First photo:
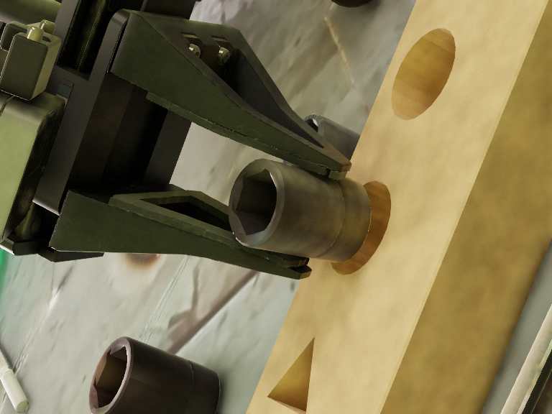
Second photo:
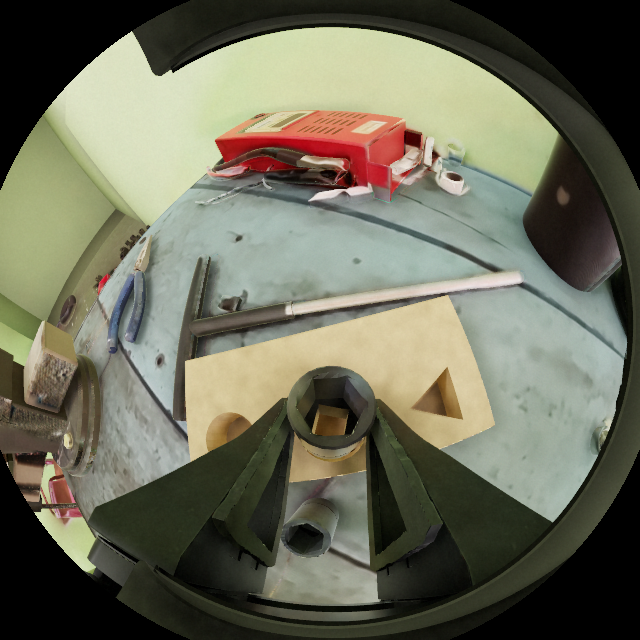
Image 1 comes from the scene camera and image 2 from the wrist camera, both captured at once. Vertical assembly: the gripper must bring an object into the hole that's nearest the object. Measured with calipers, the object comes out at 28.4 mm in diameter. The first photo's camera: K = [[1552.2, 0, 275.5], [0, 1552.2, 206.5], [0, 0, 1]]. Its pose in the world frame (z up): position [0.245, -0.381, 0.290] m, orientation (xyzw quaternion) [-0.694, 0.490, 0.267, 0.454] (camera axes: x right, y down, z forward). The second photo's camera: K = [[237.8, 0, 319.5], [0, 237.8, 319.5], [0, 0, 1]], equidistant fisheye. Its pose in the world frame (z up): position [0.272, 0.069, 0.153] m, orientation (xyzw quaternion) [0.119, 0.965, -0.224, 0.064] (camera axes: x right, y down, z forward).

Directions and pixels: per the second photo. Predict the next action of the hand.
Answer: Tilt the object's tail end 9° left and 13° down in the image, pivoting on its leading end. Then guide it straight in.
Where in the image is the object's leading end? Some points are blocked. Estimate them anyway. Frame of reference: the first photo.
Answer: (344, 220)
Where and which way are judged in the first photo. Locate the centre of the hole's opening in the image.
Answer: (359, 227)
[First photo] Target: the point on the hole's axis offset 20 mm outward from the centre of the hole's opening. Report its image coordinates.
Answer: (311, 205)
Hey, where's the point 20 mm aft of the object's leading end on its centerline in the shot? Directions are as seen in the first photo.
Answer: (297, 211)
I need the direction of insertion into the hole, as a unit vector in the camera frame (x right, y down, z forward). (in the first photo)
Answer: [0.82, 0.37, 0.44]
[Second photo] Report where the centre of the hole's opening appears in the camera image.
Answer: (331, 428)
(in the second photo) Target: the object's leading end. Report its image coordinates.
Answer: (329, 429)
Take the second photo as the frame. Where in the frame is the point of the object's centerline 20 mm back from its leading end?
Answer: (330, 418)
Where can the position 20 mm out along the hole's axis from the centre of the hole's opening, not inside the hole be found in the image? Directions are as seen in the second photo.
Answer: (325, 429)
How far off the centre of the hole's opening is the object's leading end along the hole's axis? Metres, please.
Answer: 0.0063 m
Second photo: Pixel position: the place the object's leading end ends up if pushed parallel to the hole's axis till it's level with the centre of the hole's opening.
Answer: (331, 429)
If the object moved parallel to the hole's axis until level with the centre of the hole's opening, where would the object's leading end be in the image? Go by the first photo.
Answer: (359, 227)
